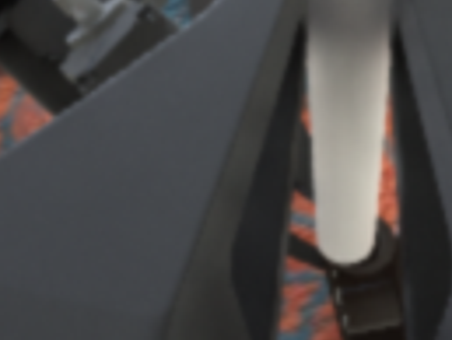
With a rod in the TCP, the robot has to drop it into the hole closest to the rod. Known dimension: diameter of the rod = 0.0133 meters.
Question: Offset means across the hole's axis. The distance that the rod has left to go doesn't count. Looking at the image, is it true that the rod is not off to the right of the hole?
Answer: Yes
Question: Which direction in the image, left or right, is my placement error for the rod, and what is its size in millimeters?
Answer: Left, 4.4 mm
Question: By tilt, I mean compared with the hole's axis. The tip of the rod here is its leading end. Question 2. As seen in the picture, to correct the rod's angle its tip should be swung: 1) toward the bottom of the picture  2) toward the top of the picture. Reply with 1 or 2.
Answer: 2
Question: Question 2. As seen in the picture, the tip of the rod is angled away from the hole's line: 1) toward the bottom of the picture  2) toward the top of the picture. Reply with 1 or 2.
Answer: 1
